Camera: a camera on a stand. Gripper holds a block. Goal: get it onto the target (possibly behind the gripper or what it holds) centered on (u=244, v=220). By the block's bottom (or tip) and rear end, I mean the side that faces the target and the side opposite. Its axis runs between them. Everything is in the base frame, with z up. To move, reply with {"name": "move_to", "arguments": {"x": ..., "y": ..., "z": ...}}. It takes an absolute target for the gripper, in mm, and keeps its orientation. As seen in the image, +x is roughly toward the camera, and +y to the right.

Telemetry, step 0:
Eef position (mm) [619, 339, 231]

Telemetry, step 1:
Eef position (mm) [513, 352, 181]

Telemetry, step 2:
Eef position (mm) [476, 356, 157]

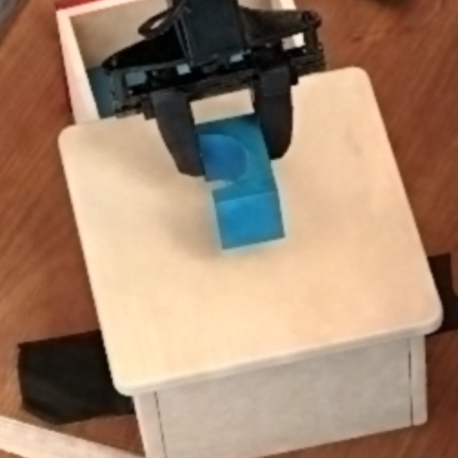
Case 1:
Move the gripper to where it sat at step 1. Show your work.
Now at [476, 356, 157]
Move by [37, -4, 24]
x: 476 + 37 = 513
y: 356 - 4 = 352
z: 157 + 24 = 181
Final answer: {"name": "move_to", "arguments": {"x": 513, "y": 352, "z": 181}}
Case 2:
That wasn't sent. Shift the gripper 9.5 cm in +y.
{"name": "move_to", "arguments": {"x": 476, "y": 451, "z": 157}}
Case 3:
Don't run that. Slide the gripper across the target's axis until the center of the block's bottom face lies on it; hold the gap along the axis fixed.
{"name": "move_to", "arguments": {"x": 475, "y": 356, "z": 157}}
